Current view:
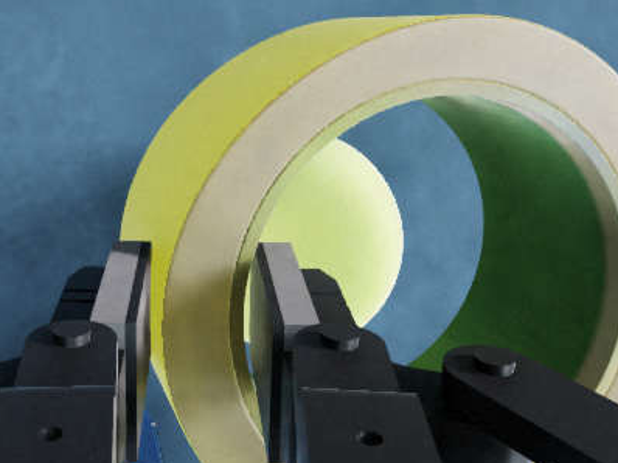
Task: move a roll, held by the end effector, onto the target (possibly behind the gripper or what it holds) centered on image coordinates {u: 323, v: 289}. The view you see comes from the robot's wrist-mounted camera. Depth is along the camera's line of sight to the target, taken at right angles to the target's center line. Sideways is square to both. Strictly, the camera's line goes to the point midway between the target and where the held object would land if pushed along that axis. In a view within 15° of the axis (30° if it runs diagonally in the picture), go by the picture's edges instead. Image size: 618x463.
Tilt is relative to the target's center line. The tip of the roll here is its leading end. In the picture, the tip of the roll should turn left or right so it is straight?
right
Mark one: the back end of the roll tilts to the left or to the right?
right
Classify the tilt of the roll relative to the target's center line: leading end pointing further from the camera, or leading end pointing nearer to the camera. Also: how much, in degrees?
further, 6 degrees
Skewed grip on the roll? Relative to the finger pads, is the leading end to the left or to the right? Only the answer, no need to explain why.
left
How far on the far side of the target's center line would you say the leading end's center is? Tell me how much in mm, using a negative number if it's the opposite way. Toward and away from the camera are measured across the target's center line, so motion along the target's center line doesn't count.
-18.6
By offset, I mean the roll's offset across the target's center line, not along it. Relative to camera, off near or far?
Near
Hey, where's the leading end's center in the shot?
[339, 237]
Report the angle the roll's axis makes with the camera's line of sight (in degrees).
27 degrees
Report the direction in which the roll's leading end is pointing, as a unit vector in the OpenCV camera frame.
[-0.22, -0.14, 0.97]
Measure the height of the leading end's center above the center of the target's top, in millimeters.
14.4 mm
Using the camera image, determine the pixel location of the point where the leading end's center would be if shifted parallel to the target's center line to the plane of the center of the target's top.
[319, 214]
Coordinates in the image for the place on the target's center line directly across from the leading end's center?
[342, 316]
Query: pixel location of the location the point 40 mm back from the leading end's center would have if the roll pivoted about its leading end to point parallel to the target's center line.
[408, 322]
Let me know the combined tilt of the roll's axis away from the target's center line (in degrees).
10 degrees
